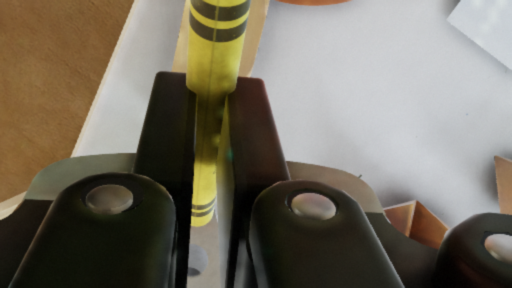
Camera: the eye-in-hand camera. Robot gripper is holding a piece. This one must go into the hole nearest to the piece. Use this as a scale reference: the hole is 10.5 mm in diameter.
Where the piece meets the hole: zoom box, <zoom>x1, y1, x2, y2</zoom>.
<zoom>120, 68, 340, 288</zoom>
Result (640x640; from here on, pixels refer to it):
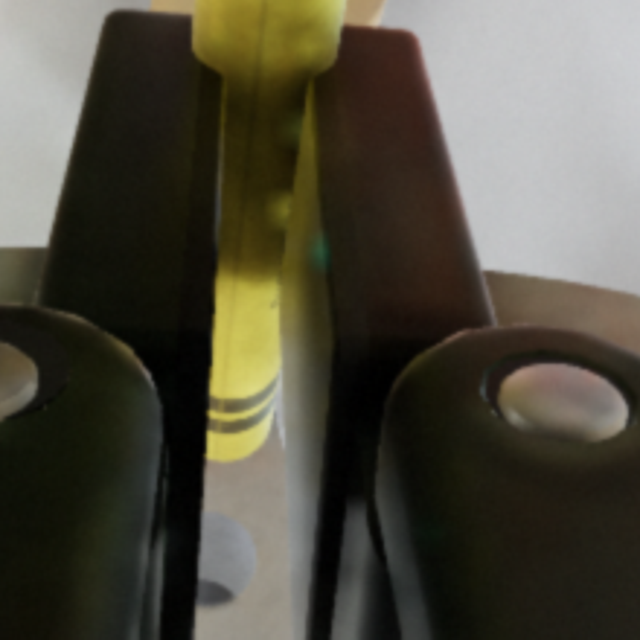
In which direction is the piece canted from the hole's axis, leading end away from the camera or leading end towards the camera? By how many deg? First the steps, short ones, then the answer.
If it were straight, the piece would be seen about 28° from end-on
It's seen about 24° from end-on
Its tail end leans 28 - 24 = 4° towards the camera, so its leading end points away from the camera
Answer: 4 degrees away
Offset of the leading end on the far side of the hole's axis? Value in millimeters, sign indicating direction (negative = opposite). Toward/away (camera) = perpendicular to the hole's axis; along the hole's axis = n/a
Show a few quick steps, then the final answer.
Leading end at [223, 418], hole at [206, 558]
Gap along the axis ≈ 34.5 mm
Pushed straight in, it lands at [204, 577]
Its miss has a component of 18.7 px towards the camera
Scale that way ≈ 9.13 px/mm
Offset = 18.7 / 9.13 = 2.0 mm
Answer: -2.0
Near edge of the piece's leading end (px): [218, 462]
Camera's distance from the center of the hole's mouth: 16.3 cm
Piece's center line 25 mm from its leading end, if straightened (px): [242, 252]
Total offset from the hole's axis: 2.1 mm
